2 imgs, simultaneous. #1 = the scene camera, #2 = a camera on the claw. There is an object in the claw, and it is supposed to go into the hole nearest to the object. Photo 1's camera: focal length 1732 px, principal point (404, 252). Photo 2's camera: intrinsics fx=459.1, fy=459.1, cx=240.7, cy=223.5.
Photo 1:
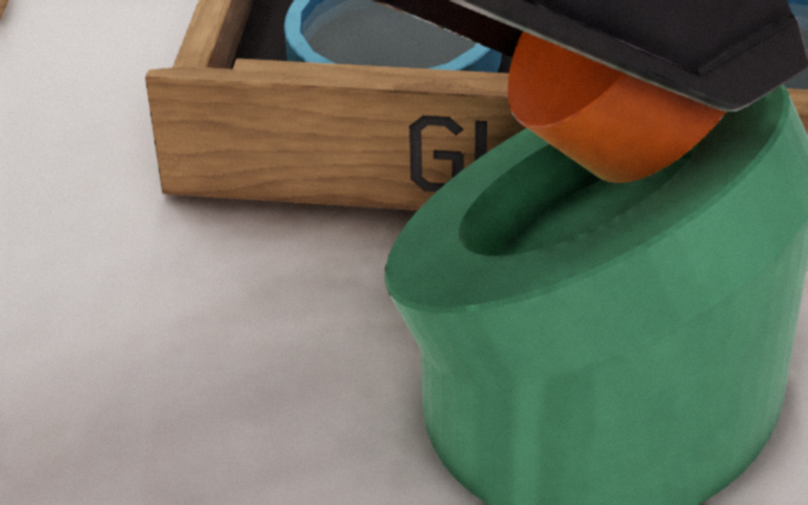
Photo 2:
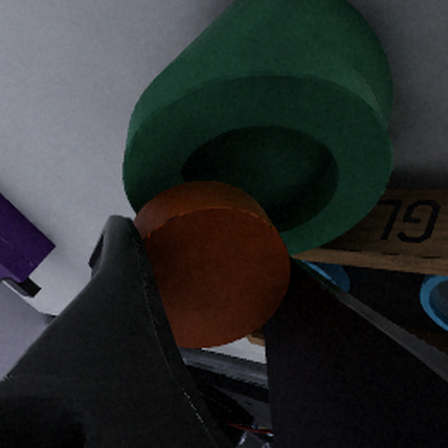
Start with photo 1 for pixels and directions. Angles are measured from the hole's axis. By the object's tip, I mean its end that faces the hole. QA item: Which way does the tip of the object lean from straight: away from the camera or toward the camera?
The tip leans 12° away from the camera.
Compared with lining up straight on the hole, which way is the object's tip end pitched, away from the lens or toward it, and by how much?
Away from the lens, 12°
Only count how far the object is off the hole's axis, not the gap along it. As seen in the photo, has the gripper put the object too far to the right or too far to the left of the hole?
It has put it too far to the right.
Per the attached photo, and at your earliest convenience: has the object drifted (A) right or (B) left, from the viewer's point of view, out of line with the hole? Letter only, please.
A
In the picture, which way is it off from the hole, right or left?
right
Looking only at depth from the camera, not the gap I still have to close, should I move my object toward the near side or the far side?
Toward the far side.
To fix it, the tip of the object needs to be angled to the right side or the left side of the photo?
It needs to be angled to the left side.
